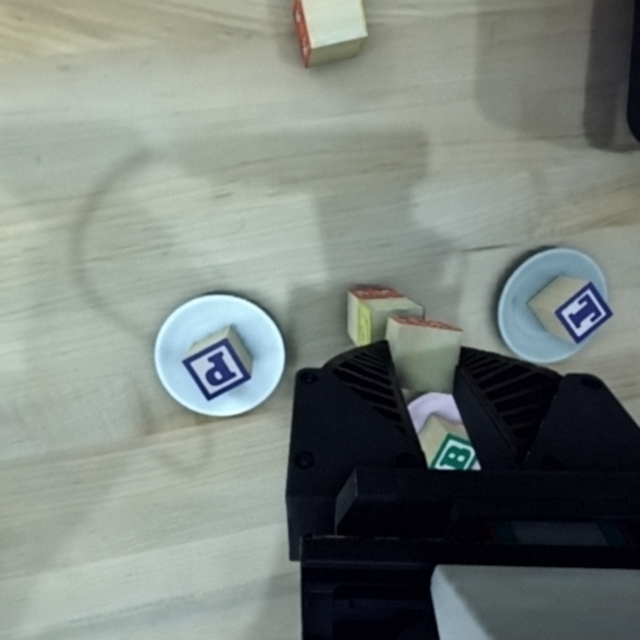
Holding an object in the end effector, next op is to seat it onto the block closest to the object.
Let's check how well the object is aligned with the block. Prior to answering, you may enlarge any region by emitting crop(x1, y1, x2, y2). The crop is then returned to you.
crop(330, 260, 480, 410)
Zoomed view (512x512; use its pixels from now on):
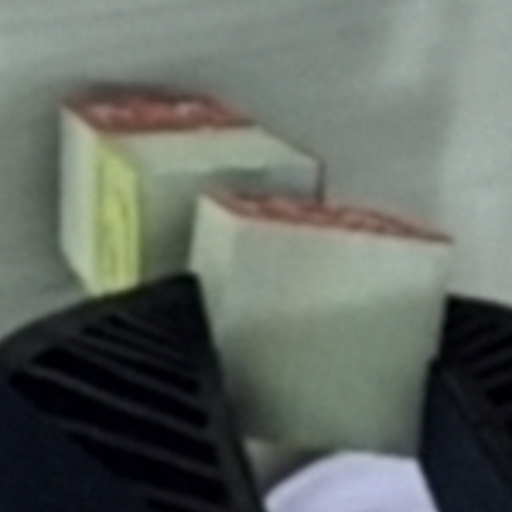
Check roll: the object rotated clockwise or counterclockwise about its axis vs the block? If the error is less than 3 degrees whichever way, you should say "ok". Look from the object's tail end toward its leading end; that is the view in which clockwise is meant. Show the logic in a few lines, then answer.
Across its leading end, its midline runs from (265, 393) to (295, 200)
Matched to the block, that would run from (282, 394) to (278, 199)
So it's rolled about 10° clockwise
Answer: Clockwise
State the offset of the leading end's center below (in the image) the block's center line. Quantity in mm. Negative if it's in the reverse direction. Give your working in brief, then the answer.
Leading end at (280, 298), block at (230, 257)
Gap along the axis ≈ 7.3 mm
Pushed straight on, it lands at (264, 284)
Its miss has a component of 27.8 px down in the image
Scale that way ≈ 6.14 px/mm
Offset = 27.8 / 6.14 = 4.5 mm
Answer: 4.5
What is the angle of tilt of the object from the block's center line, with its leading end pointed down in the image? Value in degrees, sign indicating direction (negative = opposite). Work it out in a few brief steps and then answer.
Leading end at (280, 298)
20 mm back along its center line: (312, 324)
If it were straight, that would be at (330, 341)
The difference has a component of 17.4 px up in the image
At about 6.89 px/mm, that's 17.4 / 6.89 = 2.5 mm
Its tail end leans asin(2.5 / 20) = 7° that way, so its leading end points down in the image
Answer: 7
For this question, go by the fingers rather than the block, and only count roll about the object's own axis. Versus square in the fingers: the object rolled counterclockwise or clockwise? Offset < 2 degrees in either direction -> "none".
Clockwise
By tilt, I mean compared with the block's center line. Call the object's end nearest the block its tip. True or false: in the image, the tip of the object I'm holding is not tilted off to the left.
True
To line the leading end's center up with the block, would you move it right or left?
Left
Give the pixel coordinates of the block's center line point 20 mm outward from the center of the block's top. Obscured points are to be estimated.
(274, 296)
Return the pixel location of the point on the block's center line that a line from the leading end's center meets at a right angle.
(245, 270)
